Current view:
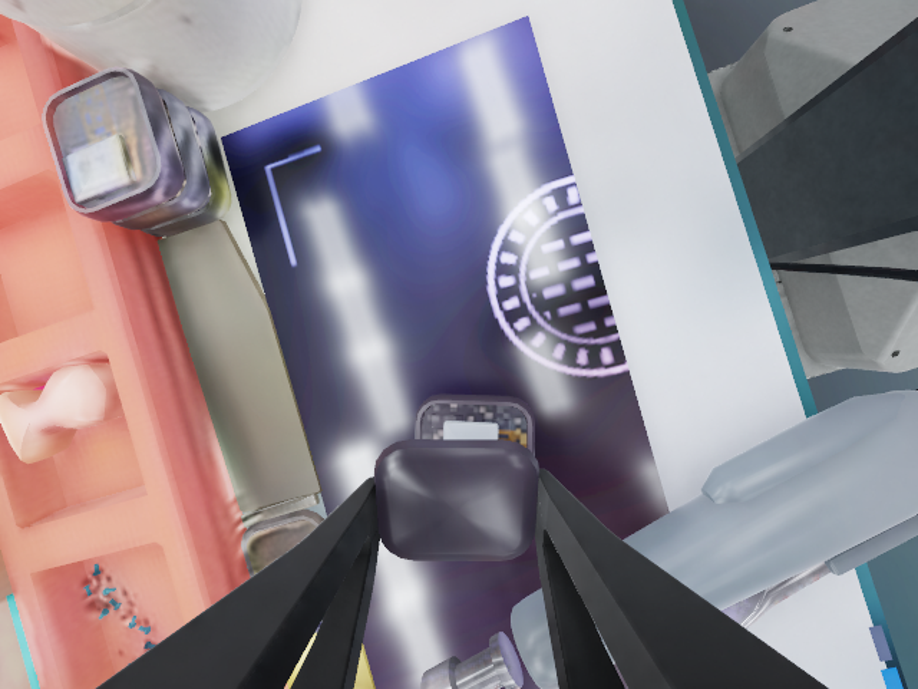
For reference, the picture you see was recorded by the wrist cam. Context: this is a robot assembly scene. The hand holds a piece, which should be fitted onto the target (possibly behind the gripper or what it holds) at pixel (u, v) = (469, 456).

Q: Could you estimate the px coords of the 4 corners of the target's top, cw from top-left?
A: (443, 421), (498, 424), (496, 491), (441, 487)

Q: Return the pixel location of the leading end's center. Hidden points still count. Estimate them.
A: (456, 498)

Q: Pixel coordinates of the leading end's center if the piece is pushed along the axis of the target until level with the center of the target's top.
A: (470, 454)

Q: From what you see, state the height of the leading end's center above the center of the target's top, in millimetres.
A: 38.7

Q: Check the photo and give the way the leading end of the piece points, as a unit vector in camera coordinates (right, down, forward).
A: [0.01, -0.27, 0.96]

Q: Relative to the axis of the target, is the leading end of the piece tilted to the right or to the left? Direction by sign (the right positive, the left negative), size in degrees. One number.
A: -10

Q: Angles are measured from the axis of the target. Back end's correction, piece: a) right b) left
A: b

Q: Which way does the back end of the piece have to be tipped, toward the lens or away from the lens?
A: Toward the lens

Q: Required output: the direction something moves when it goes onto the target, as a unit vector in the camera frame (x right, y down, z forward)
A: [0.12, -0.02, 0.99]

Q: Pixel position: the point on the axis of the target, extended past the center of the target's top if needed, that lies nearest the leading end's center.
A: (456, 500)
